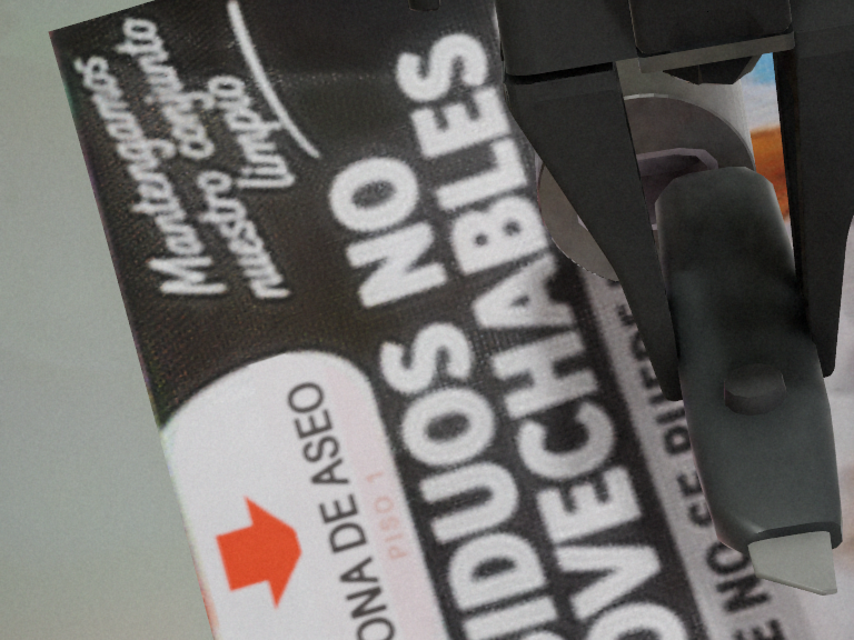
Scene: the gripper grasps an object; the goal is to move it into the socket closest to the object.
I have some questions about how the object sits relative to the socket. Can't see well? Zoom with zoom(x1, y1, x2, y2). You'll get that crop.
zoom(394, 0, 854, 460)
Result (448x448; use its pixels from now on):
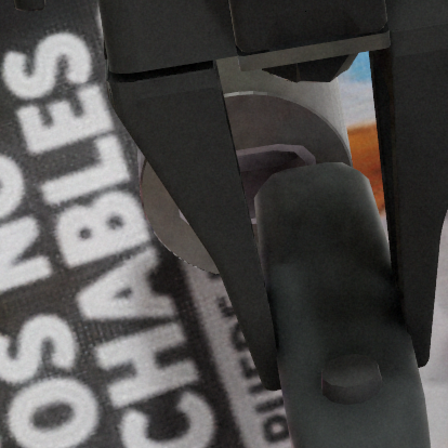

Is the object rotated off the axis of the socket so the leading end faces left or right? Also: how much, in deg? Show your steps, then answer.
Leading end at [309, 185]
50 mm back along its center line: [334, 310]
If it were straight, that would be at [328, 309]
The difference has a component of 5.6 px right
At about 4.99 px/mm, that's 5.6 / 4.99 = 1.1 mm
Its back end leans asin(1.1 / 50) = 1° that way, so its leading end points left
Final answer: Left, 1°

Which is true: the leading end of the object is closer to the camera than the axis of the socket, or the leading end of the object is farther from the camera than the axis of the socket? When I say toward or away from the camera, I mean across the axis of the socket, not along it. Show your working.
Leading end at [309, 185], socket at [247, 187]
Gap along the axis ≈ 8.8 mm
Pushed straight in, it lands at [306, 164]
Its miss has a component of 14.2 px closer to the camera
Scale that way ≈ 3.99 px/mm
Offset = 14.2 / 3.99 = 3.6 mm
Final answer: Closer

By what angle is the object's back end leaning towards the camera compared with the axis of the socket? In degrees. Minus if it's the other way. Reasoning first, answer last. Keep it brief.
If it were straight, the object would be seen about 30° from end-on
It's seen about 31° from end-on
Its back end leans 31 - 30 = 1° farther from the camera, so its leading end points closer to the camera
Final answer: -1

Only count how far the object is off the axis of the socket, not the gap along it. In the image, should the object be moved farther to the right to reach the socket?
No
